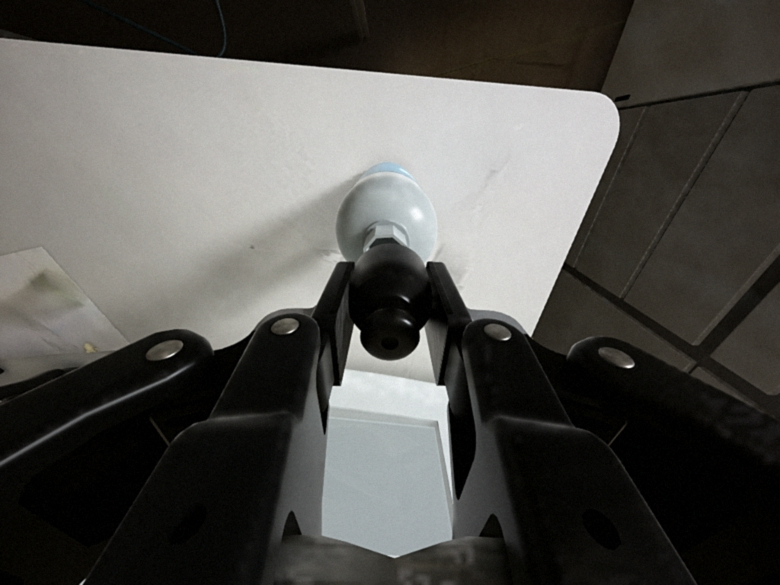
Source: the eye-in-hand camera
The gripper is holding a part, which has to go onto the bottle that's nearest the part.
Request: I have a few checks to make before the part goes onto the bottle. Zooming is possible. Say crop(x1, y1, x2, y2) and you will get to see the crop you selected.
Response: crop(280, 170, 470, 360)
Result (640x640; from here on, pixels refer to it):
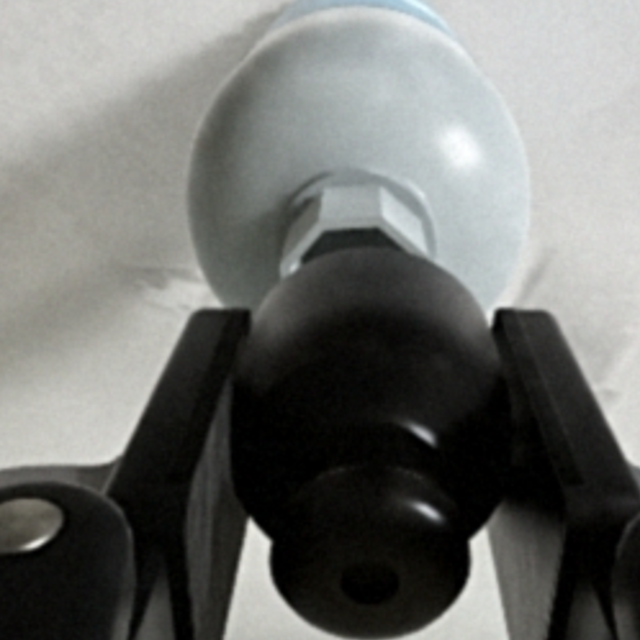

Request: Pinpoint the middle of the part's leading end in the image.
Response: (370, 360)

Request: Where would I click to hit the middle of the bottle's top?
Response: (355, 289)

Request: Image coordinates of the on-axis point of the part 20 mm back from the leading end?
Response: (370, 459)

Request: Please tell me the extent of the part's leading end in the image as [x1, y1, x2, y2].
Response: [247, 243, 493, 461]

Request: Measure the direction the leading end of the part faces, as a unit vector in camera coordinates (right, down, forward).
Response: [0.00, -0.51, 0.86]

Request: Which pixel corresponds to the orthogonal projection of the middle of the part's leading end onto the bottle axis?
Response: (353, 384)

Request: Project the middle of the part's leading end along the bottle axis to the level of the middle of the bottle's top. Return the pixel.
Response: (369, 269)

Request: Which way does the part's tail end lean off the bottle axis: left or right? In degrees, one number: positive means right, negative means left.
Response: 0

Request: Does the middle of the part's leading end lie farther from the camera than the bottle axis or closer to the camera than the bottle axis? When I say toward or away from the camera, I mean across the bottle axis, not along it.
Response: closer

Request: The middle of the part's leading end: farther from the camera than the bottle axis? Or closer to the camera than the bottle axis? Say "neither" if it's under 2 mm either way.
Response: closer

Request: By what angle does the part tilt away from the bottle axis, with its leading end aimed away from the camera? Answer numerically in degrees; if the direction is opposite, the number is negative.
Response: 0

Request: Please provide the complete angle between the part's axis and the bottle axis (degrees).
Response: 0
